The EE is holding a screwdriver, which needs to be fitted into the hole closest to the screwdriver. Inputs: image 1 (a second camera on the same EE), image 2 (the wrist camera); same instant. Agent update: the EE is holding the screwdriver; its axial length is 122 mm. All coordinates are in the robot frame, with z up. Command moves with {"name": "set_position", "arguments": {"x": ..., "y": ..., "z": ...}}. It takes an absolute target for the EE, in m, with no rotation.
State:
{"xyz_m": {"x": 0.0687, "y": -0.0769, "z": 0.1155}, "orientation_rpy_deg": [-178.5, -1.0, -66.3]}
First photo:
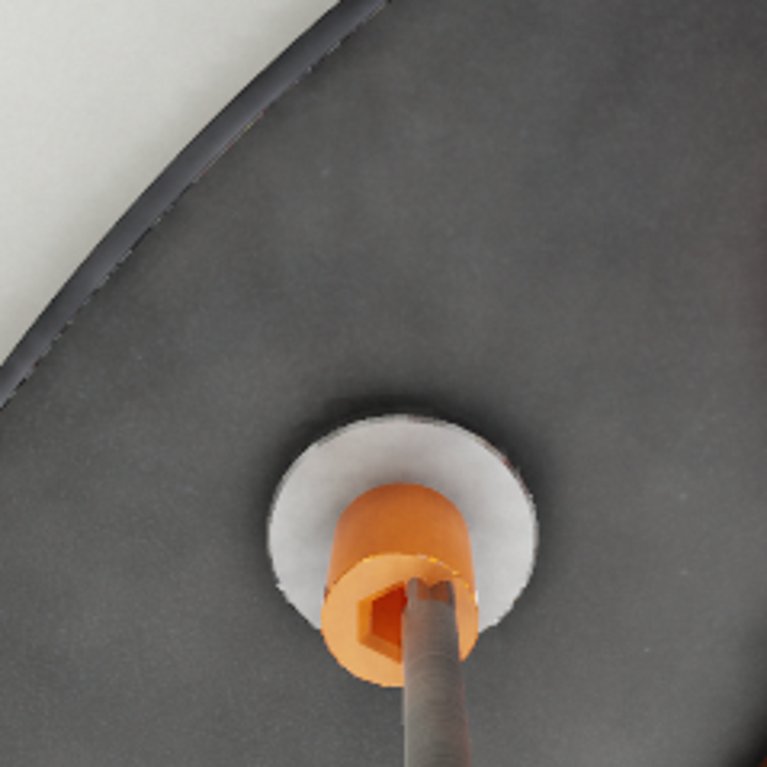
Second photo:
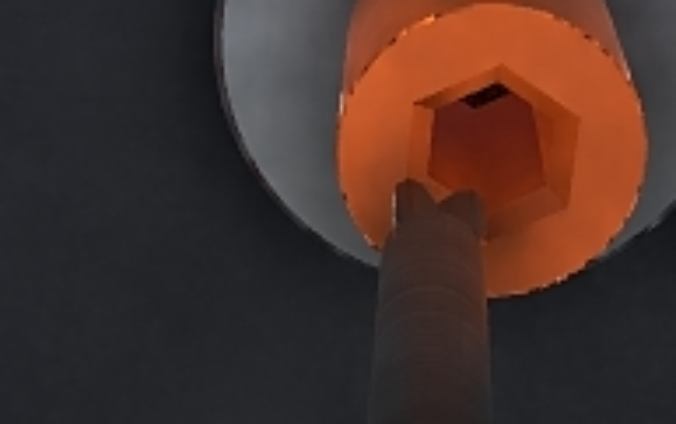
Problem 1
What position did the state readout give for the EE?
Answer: {"x": 0.0687, "y": -0.0769, "z": 0.1155}

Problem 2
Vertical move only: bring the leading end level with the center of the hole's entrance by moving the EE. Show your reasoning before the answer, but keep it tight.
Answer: Now at {"x": 0.0687, "y": -0.0769, "z": 0.1155}
Move by {"x": 0.0000, "y": 0.0000, "z": -0.0003}
x: 0.0687 + 0.0000 = 0.0687
y: -0.0769 + 0.0000 = -0.0769
z: 0.1155 - 0.0003 = 0.1152
Answer: {"name": "set_position", "arguments": {"x": 0.0687, "y": -0.0769, "z": 0.1152}}

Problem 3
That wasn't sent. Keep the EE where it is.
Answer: {"name": "set_position", "arguments": {"x": 0.0687, "y": -0.0769, "z": 0.1155}}
